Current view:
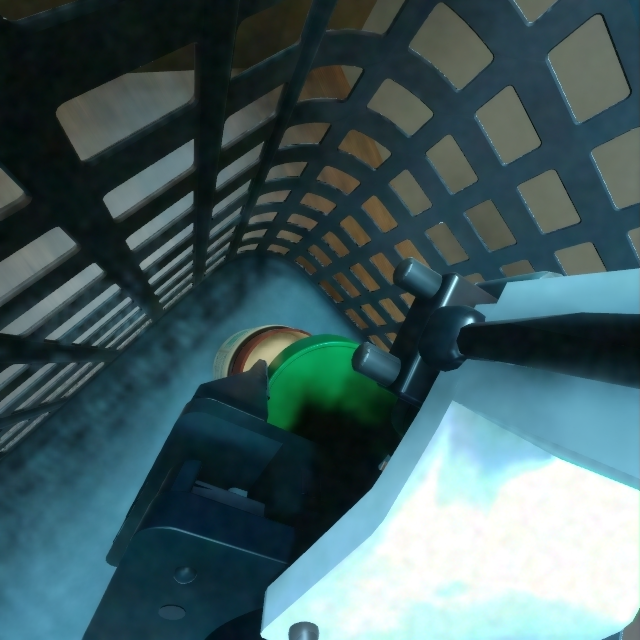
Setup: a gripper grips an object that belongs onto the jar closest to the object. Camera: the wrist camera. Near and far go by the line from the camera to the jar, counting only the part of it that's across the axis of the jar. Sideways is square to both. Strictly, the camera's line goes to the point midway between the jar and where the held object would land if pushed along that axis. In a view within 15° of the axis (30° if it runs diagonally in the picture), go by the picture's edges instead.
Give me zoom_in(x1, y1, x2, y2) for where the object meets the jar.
zoom_in(250, 320, 460, 530)
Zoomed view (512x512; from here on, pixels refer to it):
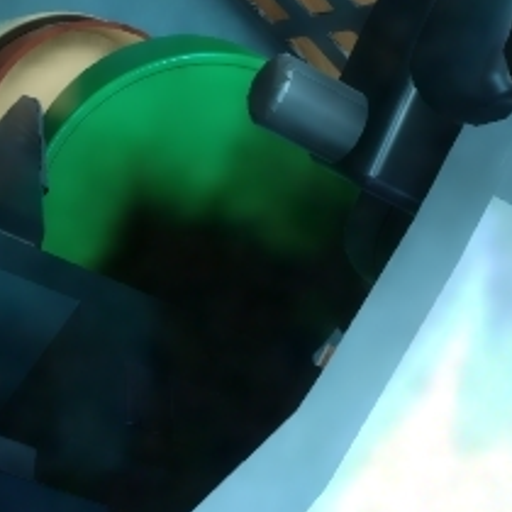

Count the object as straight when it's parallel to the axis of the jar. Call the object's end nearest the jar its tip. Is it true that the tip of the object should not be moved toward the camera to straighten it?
No

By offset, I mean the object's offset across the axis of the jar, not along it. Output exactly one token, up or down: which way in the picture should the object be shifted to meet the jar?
up

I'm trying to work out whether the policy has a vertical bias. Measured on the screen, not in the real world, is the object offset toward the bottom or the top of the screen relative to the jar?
Bottom

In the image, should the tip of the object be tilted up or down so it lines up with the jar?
down

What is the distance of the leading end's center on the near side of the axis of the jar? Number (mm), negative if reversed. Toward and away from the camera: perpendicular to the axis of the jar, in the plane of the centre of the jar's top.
-9.3
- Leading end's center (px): [181, 193]
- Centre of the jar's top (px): [97, 143]
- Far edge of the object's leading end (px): [316, 245]
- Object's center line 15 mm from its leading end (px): [198, 221]
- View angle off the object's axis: 23°
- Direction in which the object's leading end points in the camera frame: [-0.20, -0.07, 0.98]
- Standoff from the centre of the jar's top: 28.4 mm
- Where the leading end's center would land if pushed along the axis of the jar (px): [125, 173]
